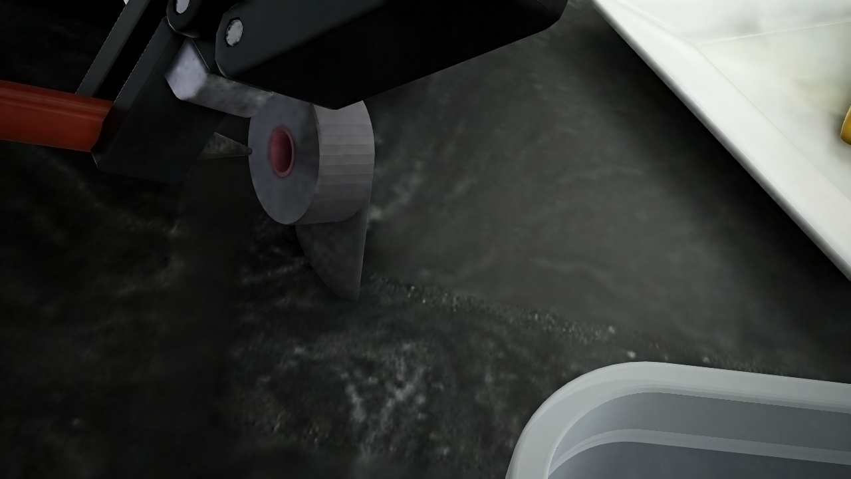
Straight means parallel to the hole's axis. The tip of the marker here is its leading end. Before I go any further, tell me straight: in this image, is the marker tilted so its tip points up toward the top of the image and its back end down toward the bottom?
No
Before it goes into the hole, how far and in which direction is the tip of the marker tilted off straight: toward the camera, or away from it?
9° away from the camera
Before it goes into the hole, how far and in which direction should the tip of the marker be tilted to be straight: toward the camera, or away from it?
9° toward the camera
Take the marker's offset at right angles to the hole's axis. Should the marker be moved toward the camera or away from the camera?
toward the camera
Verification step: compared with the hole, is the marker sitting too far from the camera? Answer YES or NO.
YES
